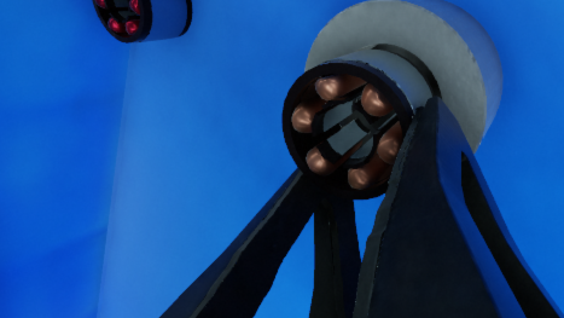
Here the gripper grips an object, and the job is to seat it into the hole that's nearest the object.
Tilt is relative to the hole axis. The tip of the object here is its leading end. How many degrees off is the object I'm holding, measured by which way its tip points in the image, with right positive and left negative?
-4°

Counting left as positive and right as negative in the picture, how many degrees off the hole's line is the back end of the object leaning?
-4°

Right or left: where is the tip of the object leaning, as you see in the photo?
left
